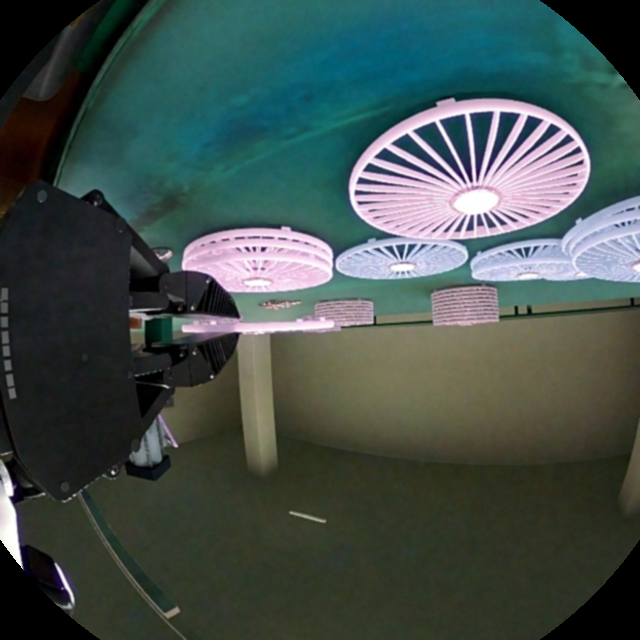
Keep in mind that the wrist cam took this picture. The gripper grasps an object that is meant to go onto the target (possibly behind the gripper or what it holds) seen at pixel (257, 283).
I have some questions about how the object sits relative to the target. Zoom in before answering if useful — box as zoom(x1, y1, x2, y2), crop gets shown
zoom(190, 200, 370, 380)
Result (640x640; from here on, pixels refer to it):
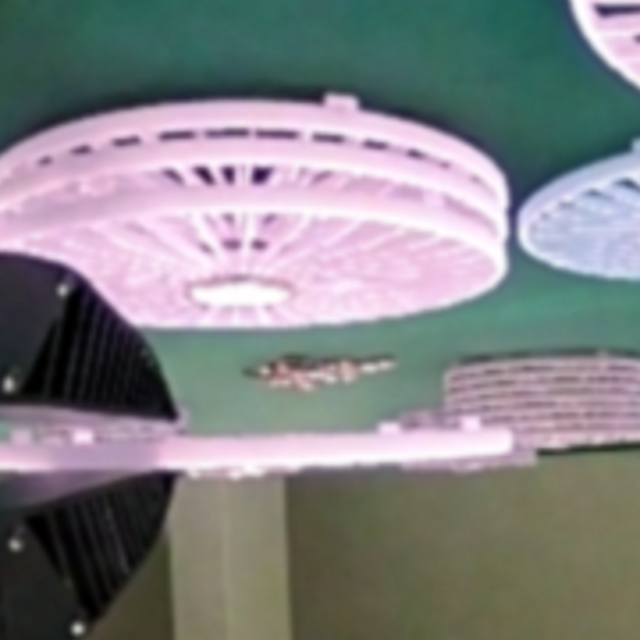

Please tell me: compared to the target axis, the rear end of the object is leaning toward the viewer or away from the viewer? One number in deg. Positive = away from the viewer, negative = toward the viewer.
3

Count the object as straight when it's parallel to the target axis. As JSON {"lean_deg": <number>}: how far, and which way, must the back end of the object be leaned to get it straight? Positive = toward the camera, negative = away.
{"lean_deg": 3}

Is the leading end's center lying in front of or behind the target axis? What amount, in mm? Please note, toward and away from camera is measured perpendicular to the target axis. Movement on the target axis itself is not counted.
Can't tell exactly from this view: somewhere between 4 mm in front and 16 mm behind. I'd look again from closer, or from another side.

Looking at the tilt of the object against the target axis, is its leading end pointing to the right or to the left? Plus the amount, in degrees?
0°

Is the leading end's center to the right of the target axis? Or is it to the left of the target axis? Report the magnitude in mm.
0 mm
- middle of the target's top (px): (240, 298)
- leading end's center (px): (241, 425)
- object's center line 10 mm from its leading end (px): (242, 463)
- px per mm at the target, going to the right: 3.7
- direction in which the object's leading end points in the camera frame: [-0.03, -1.00, 0.00]
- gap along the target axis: 34 mm
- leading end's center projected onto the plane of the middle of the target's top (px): (239, 298)
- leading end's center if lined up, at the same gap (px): (241, 425)
